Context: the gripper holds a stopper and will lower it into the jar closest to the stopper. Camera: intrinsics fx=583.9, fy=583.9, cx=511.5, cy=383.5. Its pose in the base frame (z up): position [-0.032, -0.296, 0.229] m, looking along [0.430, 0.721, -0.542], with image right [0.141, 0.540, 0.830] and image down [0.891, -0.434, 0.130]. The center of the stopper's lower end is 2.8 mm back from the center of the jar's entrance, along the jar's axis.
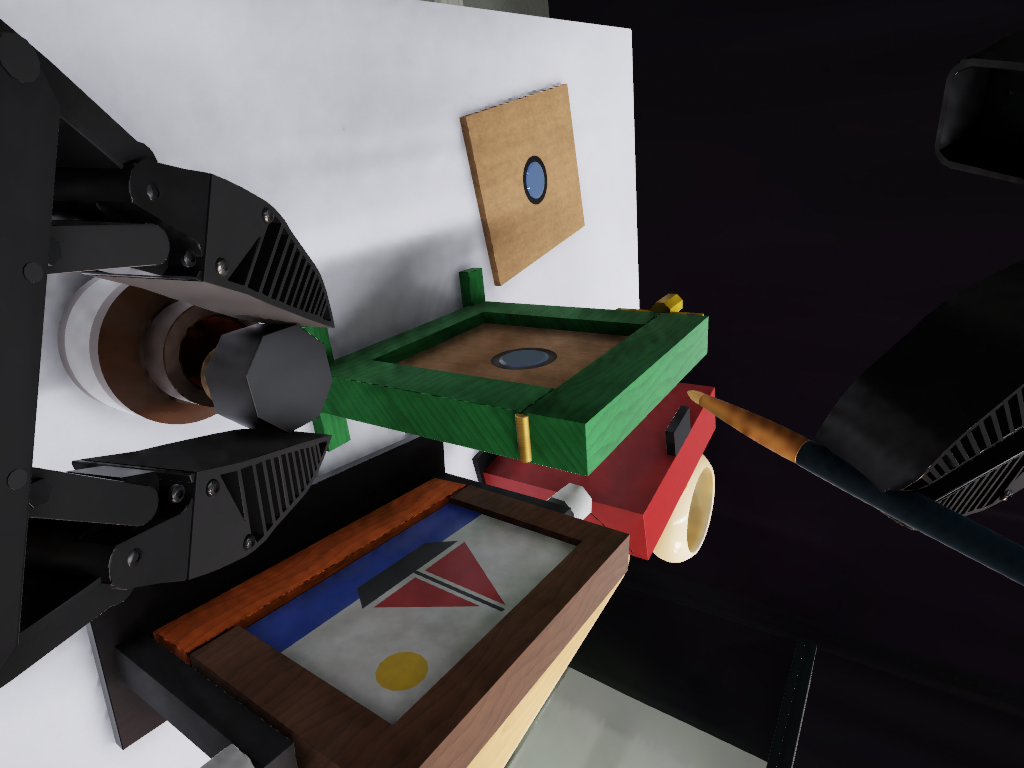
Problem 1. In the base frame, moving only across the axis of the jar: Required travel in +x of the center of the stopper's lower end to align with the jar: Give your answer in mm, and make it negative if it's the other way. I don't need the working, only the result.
-6.5

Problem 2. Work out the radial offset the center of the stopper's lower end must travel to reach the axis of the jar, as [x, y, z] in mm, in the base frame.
[-6.5, 1.1, 0.0]

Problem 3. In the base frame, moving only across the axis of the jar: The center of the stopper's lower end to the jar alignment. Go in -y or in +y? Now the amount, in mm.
+y, 1.1 mm

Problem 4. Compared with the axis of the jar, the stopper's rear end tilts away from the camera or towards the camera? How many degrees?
away, 5 deg

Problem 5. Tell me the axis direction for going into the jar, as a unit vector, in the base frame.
[0.00, 0.00, -1.00]

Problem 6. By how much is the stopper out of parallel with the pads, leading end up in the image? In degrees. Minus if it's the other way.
0

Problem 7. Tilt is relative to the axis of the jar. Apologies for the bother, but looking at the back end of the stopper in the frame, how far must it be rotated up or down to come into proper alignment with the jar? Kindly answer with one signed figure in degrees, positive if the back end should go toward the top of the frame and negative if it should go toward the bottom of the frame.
-6°

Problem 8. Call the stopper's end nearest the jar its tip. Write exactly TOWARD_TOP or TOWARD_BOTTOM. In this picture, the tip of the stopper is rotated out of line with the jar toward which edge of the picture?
TOWARD_BOTTOM

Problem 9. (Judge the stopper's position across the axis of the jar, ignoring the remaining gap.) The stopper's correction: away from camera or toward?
Toward the camera.

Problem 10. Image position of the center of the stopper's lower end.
(228, 374)

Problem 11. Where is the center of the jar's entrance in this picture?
(219, 353)

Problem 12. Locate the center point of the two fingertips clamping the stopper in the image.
(293, 378)

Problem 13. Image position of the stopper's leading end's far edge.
(255, 380)

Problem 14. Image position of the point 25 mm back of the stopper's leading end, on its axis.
(283, 377)

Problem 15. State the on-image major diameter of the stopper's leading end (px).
63 px

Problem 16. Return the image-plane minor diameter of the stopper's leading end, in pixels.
56 px

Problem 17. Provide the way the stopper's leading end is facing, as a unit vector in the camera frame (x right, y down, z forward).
[-0.88, -0.04, 0.46]

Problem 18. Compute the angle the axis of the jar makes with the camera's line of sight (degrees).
30 deg

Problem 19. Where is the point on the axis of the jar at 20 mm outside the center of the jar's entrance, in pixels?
(256, 360)

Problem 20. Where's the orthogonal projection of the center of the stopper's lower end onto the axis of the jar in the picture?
(224, 354)

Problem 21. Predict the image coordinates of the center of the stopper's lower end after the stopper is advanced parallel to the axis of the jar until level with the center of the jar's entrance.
(223, 373)

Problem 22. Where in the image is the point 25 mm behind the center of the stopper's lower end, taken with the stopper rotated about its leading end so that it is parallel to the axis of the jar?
(276, 385)

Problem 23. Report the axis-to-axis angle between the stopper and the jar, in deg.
7 deg
